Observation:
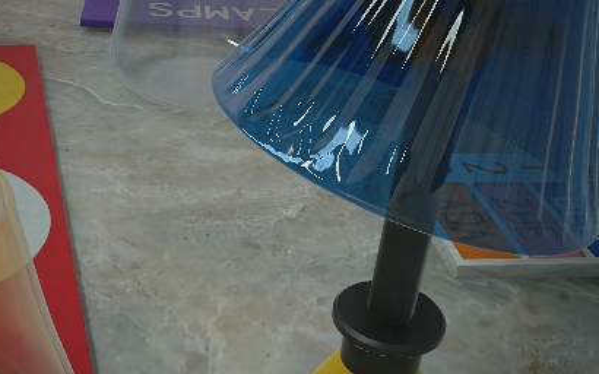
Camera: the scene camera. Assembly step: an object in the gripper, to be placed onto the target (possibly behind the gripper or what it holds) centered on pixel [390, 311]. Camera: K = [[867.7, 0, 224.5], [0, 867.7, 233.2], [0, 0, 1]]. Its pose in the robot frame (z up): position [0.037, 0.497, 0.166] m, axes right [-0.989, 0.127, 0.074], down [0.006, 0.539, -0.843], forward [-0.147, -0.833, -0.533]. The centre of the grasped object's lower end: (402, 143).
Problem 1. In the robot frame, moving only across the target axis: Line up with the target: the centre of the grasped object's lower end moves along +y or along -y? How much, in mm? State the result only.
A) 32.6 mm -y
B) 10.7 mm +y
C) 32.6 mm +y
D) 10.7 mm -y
B
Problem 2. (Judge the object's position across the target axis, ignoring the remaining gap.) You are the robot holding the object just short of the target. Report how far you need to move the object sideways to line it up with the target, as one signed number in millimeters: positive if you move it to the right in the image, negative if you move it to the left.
+5.6 mm
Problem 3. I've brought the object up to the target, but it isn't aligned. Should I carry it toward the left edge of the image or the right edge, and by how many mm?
The right edge, 5.6 mm
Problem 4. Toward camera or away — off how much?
9.2 mm away from the camera.
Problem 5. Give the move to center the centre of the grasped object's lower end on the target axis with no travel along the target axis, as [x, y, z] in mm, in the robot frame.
[-1.6, 10.7, 0.0]
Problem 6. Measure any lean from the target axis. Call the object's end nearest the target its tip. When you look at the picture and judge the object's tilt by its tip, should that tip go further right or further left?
The tip should go further right.
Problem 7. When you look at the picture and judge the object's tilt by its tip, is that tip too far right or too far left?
The tip is too far left.
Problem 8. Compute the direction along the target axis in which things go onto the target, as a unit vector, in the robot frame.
[0.00, 0.00, -1.00]
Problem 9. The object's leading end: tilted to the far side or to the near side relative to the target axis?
Near side
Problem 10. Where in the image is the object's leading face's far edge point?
(410, 91)
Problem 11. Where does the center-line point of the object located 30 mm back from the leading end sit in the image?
(456, 24)
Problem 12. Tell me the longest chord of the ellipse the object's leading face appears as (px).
416 px
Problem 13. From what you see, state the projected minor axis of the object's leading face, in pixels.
129 px
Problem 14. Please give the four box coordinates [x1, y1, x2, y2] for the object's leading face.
[209, 57, 596, 258]
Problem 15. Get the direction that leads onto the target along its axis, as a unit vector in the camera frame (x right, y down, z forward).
[-0.07, 0.84, 0.53]
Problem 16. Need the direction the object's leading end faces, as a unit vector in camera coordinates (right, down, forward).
[-0.31, 0.83, 0.46]
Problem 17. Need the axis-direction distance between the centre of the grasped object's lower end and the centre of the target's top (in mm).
42.4 mm
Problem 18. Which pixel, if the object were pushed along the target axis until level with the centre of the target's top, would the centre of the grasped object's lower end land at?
(372, 286)
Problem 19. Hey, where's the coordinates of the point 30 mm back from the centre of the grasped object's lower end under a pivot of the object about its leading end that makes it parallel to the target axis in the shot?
(426, 20)
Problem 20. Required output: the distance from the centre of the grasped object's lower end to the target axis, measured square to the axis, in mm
10.8 mm
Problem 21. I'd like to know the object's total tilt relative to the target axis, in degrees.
14°
